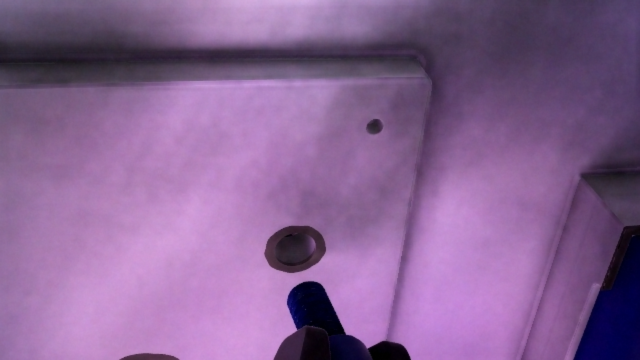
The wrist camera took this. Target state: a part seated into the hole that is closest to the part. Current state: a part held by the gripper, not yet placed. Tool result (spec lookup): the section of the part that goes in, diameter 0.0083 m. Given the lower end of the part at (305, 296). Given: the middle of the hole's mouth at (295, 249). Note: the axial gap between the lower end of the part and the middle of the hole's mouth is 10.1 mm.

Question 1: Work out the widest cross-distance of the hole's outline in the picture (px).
42
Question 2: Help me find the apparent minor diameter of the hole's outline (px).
32
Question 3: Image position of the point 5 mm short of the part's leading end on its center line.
(311, 311)
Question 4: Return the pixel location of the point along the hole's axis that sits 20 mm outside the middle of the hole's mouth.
(314, 317)
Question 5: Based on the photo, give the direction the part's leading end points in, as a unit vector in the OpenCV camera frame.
[-0.25, -0.44, 0.86]
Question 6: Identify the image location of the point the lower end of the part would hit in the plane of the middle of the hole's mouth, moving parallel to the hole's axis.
(296, 263)
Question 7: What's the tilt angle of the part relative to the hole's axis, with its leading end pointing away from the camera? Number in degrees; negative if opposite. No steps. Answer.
+7
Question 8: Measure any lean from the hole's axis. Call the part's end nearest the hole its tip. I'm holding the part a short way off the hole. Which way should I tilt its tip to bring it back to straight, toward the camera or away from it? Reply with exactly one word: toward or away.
toward
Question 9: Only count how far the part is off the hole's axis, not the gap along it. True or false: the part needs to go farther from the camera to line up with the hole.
False
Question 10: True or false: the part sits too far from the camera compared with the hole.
True
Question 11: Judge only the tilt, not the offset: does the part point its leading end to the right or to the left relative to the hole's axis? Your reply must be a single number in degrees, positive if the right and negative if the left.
-4
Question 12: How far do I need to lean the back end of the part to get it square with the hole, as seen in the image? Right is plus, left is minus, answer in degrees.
-4°
